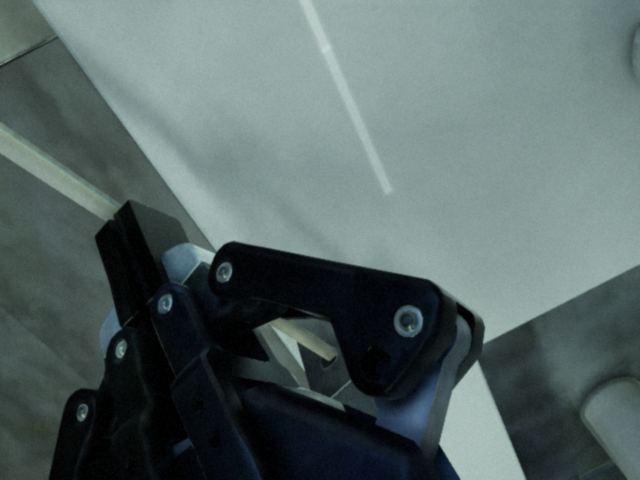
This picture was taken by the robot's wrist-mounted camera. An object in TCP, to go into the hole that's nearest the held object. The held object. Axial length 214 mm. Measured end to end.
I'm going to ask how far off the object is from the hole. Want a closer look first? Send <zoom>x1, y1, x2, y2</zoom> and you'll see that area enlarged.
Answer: <zoom>280, 310, 380, 410</zoom>
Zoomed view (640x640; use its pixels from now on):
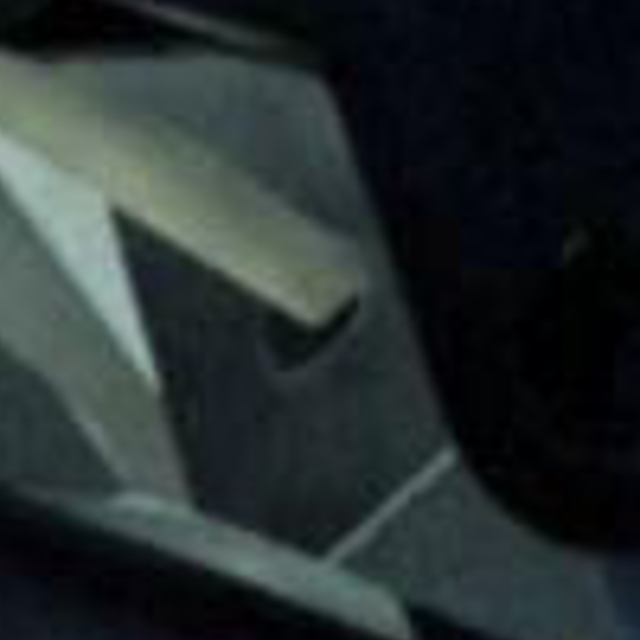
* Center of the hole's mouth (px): (311, 311)
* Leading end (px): (329, 285)
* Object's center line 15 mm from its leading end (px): (171, 180)
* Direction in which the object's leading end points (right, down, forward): [0.66, 0.54, 0.52]
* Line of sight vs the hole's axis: 52 degrees
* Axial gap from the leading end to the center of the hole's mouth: 3.7 mm
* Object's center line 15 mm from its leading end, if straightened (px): (162, 190)
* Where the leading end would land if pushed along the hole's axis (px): (368, 307)

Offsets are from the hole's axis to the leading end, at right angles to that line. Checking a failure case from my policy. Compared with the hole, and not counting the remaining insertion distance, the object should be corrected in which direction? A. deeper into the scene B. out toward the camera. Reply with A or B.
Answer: A

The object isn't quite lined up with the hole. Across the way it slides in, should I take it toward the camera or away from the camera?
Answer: away

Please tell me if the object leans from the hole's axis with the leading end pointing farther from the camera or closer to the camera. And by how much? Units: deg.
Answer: 1 degree farther

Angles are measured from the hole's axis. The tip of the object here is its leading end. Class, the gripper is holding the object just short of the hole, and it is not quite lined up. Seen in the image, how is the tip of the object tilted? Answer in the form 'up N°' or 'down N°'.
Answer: down 3°

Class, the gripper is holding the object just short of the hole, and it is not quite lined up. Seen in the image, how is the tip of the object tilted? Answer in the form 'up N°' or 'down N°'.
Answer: down 3°
